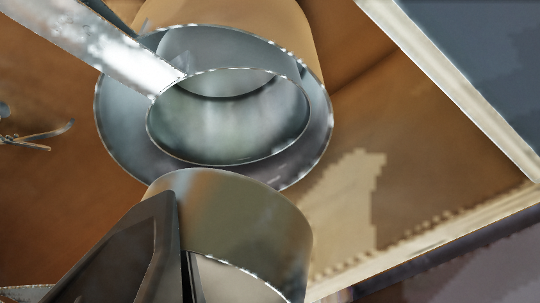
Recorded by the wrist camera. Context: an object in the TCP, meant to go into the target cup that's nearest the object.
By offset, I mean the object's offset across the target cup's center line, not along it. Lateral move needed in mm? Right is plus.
-6 mm

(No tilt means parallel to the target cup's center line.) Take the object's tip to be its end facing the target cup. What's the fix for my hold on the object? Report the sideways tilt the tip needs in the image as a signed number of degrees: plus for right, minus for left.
-13°

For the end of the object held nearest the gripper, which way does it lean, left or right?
left

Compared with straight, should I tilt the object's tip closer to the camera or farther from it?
Farther from the camera.

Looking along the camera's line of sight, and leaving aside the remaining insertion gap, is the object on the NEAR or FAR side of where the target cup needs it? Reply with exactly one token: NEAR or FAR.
FAR

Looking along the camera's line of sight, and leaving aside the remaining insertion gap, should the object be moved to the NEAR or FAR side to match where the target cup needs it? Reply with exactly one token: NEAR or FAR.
NEAR

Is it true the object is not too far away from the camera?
No
